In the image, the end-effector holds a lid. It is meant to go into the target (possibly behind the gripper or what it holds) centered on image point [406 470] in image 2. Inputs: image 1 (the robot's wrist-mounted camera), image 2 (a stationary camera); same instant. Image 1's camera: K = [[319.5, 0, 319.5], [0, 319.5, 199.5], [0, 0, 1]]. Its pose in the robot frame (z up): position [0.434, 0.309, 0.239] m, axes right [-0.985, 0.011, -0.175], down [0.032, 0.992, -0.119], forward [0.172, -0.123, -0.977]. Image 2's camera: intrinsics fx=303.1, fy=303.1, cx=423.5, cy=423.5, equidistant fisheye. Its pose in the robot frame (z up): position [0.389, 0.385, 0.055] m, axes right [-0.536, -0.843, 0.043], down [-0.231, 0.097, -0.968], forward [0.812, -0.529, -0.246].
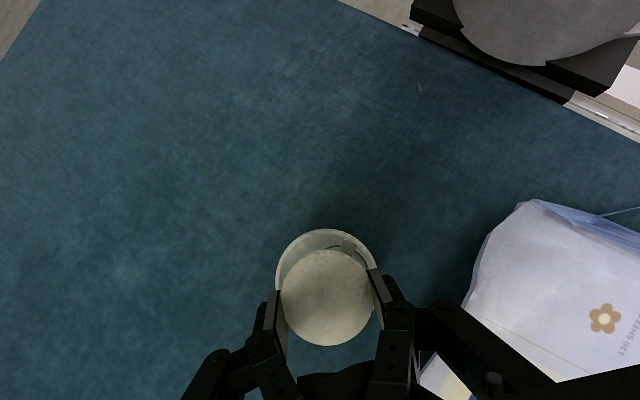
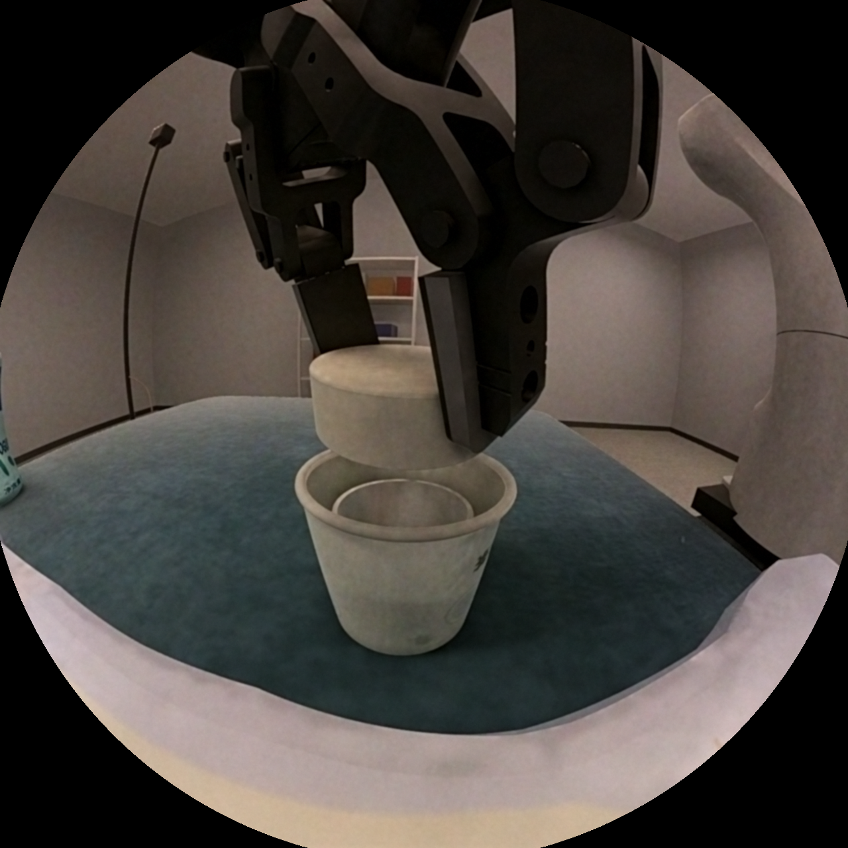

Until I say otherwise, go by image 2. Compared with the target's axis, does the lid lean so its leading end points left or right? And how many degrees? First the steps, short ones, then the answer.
Leading end at [404, 422]
10 mm back along its center line: [405, 391]
If it were straight, that would be at [405, 389]
The difference has a component of 0.6 px right
At about 3.4 px/mm, that's 0.6 / 3.4 = 0.2 mm
Its tail end leans asin(0.2 / 10) = 1° that way, so its leading end points left
Answer: 1 degree left
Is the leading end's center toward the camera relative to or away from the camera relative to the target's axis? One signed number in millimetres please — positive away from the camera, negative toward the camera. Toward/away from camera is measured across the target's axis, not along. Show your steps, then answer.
Leading end at [404, 422], target at [406, 470]
Gap along the axis ≈ 17.6 mm
Pushed straight in, it lands at [403, 475]
Its miss has a component of 5.4 px toward the camera
Scale that way ≈ 1.22 px/mm
Offset = 5.4 / 1.22 = 4.4 mm
Answer: -4.4
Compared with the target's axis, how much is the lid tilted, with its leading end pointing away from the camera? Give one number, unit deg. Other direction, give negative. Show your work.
If it were straight, the lid would be seen about 76° from end-on
It's seen about 66° from end-on
Its tail end leans 76 - 66 = 10° toward the camera, so its leading end points away from the camera
Answer: 10
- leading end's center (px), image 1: [326, 290]
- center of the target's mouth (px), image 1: [325, 281]
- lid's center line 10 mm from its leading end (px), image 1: [326, 294]
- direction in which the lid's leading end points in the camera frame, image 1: [0.01, 0.05, 1.00]
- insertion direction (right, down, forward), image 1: [0.17, 0.12, 0.98]
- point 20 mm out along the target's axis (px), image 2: [407, 411]
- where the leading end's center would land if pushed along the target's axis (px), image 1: [330, 286]
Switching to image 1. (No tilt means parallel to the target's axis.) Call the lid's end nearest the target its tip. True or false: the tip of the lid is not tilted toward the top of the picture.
False
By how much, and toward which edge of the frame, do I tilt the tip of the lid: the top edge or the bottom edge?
4° toward the bottom edge
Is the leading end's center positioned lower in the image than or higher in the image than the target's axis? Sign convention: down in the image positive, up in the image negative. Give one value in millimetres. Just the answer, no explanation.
3.0
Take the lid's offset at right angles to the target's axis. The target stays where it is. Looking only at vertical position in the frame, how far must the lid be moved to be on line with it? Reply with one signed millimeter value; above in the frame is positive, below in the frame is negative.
+3.0 mm
